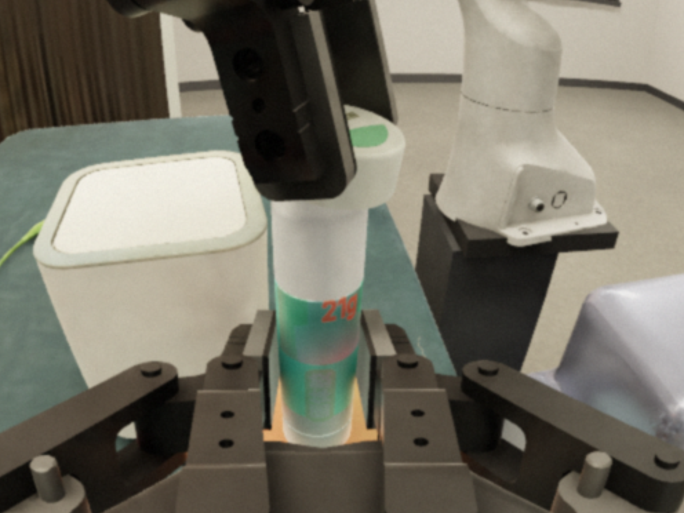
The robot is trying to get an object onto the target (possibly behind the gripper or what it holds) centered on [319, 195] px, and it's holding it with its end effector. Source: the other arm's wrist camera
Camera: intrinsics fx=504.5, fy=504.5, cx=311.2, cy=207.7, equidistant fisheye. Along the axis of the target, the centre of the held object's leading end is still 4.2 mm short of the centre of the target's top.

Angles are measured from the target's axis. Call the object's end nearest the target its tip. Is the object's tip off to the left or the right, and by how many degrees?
The left, 9.0°

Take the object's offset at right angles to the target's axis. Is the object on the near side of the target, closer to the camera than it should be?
No

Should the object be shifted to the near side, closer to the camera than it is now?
Yes

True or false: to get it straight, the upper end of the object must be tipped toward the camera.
False

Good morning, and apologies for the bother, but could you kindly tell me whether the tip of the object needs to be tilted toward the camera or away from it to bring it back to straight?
Toward

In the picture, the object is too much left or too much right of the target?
Too much right

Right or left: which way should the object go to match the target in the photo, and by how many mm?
Left, 3.3 mm

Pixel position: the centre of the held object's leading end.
[332, 175]

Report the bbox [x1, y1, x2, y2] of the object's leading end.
[270, 147, 394, 210]

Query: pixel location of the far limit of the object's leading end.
[333, 148]

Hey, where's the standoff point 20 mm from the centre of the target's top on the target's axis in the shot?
[319, 119]

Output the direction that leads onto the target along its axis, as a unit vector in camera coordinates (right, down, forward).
[0.01, 0.88, 0.48]

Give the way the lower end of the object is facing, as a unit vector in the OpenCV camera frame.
[-0.15, 0.83, 0.53]

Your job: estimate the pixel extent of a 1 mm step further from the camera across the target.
1.8

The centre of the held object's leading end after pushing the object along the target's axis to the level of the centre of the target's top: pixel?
[332, 190]

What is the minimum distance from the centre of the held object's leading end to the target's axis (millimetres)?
4.2 mm
